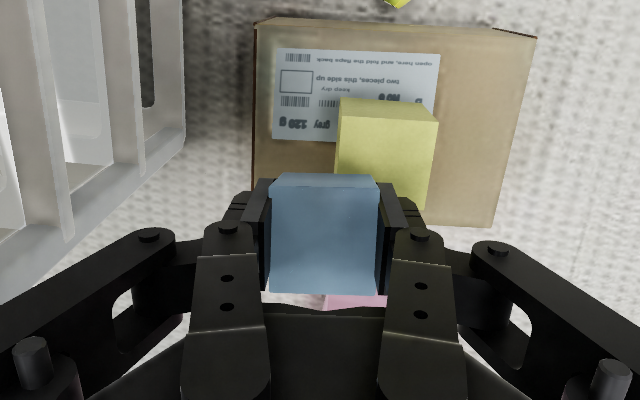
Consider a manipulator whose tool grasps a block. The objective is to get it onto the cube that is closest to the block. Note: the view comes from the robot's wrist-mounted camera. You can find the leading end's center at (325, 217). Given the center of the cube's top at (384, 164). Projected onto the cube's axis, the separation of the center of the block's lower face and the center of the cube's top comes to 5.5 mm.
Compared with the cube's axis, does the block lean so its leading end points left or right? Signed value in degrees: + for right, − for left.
-2

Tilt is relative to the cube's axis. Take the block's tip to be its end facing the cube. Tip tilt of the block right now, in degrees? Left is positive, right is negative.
+2°

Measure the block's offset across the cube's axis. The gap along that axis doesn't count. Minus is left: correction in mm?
23.2 mm

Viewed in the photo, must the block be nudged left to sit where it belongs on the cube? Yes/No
No

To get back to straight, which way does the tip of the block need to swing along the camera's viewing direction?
Toward the camera

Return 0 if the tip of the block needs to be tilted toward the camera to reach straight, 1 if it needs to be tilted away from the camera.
0

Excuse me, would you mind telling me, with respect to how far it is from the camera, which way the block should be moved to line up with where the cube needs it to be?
Nearer the camera

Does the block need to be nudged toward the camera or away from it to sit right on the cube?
Toward it

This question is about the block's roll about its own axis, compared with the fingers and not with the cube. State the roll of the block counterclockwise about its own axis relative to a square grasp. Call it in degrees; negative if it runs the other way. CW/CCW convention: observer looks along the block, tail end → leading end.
1

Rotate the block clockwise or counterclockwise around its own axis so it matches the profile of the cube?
Clockwise

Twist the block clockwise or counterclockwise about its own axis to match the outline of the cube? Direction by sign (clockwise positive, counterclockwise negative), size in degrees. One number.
3

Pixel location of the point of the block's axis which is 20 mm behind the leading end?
(324, 230)

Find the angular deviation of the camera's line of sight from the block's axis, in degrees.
12

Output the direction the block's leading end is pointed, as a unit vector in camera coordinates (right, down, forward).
[0.04, -0.17, 0.98]

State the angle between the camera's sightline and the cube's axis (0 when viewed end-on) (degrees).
20

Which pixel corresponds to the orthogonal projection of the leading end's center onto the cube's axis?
(385, 169)

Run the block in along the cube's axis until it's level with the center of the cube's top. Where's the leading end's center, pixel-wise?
(326, 211)

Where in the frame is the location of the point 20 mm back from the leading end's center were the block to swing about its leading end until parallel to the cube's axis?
(323, 243)

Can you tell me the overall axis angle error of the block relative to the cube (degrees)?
13
